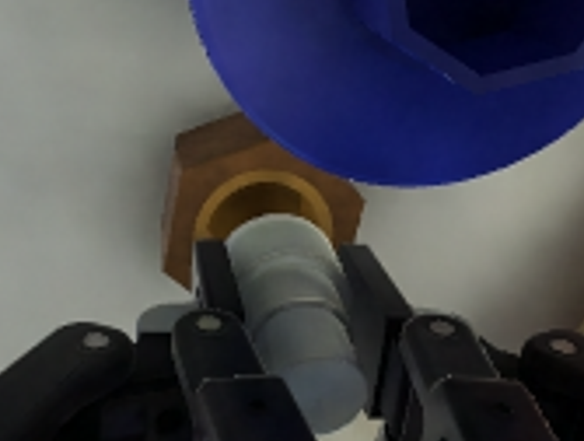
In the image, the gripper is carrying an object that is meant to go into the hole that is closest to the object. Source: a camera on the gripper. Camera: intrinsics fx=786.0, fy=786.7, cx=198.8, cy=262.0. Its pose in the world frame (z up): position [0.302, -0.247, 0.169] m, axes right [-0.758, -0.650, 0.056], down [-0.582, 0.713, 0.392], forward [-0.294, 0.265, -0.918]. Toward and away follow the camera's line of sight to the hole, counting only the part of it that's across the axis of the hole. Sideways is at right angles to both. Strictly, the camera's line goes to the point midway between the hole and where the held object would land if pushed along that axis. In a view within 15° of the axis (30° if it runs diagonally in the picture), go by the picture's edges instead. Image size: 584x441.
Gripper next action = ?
Tilt the object's rear end 4° to the near side, pivoting on its leading end. Then slide it straight in.
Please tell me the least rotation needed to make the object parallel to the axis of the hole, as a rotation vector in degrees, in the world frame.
[2, 3, 0]
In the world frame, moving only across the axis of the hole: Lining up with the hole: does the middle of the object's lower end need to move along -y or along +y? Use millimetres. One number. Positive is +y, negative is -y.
0.2
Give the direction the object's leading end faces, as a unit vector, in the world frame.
[0.05, -0.04, -1.00]
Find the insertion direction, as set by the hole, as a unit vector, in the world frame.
[0.00, 0.00, -1.00]
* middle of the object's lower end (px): (274, 269)
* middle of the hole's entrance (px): (263, 238)
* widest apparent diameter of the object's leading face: 123 px
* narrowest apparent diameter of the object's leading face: 107 px
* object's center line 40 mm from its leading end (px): (308, 371)
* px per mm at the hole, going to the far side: 3.7
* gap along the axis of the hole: 20.8 mm
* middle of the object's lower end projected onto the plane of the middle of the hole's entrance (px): (262, 236)
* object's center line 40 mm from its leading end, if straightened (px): (306, 359)
